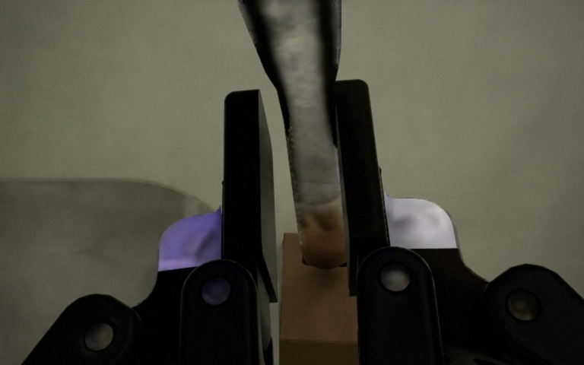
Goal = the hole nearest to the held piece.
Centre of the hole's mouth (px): (327, 258)
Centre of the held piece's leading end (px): (328, 264)
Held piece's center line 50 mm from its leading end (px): (320, 206)
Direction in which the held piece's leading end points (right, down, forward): [0.09, 0.42, 0.91]
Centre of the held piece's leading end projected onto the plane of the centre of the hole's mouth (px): (327, 270)

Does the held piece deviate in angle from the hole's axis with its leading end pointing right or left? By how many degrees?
Right, 4 degrees

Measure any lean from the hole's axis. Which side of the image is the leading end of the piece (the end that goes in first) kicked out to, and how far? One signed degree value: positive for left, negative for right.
-4°

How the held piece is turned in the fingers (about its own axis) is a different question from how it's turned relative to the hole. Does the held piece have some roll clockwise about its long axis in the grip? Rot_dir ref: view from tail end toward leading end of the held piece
No

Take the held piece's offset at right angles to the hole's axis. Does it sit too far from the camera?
No.

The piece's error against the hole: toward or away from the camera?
Toward

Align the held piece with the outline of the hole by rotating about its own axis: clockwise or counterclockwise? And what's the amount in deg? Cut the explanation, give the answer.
Clockwise, 5 degrees

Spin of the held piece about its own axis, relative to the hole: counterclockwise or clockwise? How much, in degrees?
Counterclockwise, 5 degrees

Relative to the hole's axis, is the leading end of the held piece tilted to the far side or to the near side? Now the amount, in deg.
Far side, 14 degrees

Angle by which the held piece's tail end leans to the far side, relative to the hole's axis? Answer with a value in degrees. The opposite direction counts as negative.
-14
